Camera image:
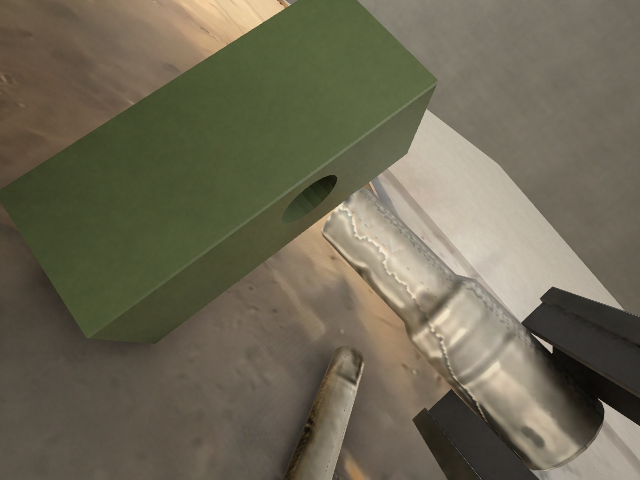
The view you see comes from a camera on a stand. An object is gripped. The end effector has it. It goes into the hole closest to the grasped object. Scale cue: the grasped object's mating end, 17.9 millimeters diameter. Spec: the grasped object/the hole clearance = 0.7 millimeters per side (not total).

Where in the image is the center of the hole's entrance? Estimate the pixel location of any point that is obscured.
(309, 199)
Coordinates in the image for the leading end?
(344, 210)
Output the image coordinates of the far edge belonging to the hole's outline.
(316, 206)
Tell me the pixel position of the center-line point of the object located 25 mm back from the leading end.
(410, 278)
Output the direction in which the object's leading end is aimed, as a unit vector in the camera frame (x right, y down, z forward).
[-0.67, -0.71, 0.21]
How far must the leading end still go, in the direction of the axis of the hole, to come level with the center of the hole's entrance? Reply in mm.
8.5 mm
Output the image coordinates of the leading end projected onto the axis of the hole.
(329, 222)
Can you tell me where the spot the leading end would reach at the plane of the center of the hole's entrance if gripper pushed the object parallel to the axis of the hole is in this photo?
(324, 187)
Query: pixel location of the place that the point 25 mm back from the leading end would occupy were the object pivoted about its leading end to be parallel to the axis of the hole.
(405, 282)
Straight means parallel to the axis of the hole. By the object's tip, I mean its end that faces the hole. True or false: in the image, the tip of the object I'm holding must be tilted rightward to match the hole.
True
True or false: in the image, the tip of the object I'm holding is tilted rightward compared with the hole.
False
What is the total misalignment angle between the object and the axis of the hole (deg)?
3.6
